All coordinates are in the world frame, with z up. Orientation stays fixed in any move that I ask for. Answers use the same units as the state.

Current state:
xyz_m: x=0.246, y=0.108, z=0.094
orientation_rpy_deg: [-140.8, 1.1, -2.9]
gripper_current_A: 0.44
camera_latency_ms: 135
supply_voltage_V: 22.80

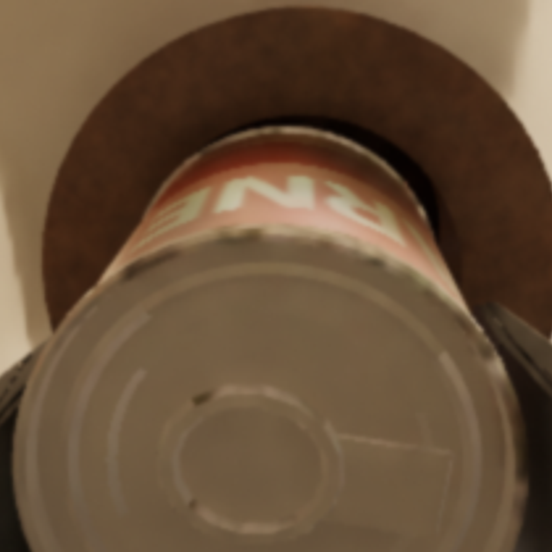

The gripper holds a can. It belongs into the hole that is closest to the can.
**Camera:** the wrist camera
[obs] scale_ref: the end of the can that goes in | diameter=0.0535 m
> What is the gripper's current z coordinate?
0.094
